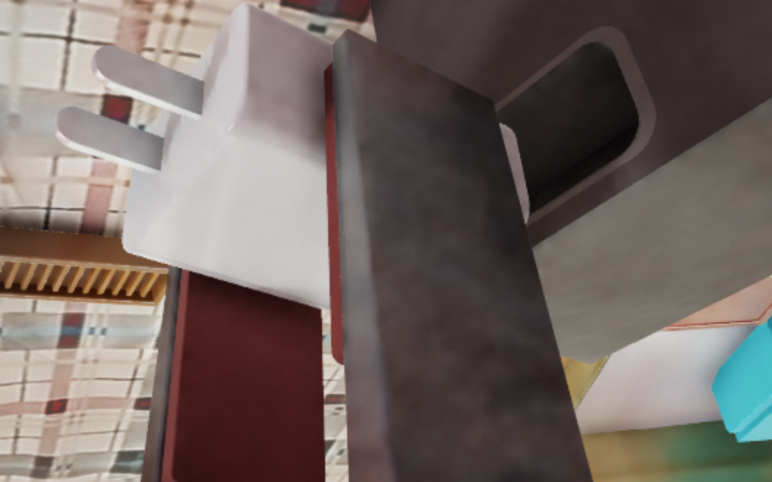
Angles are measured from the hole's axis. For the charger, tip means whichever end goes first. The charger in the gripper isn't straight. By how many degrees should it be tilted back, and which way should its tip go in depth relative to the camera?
6°, tip away from the camera

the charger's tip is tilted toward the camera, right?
yes

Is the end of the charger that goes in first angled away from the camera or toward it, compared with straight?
toward

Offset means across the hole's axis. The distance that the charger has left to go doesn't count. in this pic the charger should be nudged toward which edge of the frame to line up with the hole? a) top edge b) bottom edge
a
